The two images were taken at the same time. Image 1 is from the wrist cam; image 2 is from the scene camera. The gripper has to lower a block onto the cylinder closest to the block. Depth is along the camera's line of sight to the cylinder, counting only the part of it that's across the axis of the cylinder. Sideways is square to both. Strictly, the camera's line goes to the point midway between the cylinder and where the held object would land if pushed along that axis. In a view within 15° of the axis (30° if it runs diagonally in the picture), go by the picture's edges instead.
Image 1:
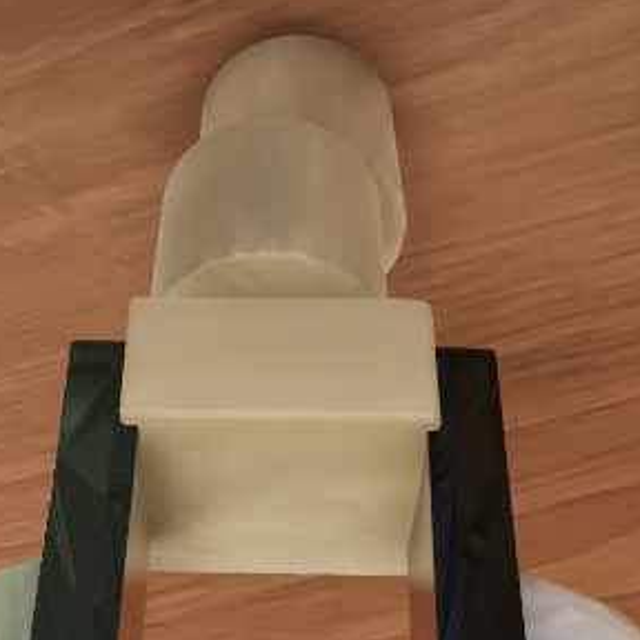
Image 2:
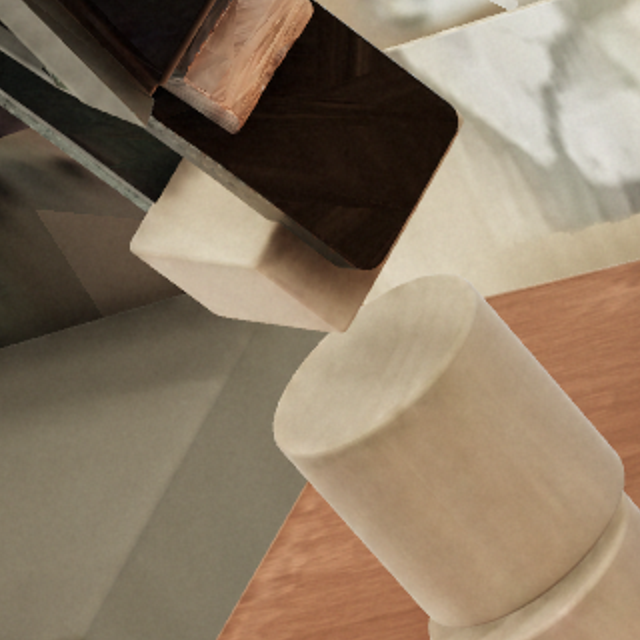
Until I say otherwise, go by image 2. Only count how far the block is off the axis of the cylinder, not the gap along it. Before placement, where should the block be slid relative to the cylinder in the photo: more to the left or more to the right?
It should be slid more to the left.

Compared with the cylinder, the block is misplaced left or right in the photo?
Right

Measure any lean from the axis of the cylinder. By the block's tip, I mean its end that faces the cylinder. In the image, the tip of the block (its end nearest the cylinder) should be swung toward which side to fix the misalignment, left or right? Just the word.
left

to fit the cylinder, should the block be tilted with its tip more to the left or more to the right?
left

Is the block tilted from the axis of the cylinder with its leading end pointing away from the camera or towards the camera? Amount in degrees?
Away, 3.6 deg

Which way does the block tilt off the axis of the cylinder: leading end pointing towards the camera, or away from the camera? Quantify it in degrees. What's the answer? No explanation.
Away, 3.6 deg

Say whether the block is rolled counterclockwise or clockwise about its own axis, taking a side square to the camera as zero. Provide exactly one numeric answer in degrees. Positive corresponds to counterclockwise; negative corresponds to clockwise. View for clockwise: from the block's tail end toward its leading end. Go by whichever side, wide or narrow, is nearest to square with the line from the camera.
14.9

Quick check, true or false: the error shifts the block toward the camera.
False

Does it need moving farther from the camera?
No.

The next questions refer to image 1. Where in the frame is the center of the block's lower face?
(282,384)

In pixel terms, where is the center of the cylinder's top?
(266,350)

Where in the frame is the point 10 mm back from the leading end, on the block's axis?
(281,464)

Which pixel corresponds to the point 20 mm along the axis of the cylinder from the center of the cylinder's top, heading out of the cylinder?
(265,471)

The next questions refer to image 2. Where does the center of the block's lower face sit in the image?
(342,217)

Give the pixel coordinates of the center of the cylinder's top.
(371,361)

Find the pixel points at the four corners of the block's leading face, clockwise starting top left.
(338,103), (473,114), (346,337), (215,318)

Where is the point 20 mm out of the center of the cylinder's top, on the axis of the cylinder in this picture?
(265,240)

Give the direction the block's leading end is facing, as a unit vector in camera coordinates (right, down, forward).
[0.71, 0.52, 0.48]

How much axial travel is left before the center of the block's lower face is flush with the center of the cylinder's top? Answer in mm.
15.3 mm

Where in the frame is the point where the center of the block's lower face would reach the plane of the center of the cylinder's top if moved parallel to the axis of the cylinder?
(423,310)

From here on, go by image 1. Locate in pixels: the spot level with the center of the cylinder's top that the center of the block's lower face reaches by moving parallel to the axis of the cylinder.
(281,295)

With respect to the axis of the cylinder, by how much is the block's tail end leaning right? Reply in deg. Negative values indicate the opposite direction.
-0.4
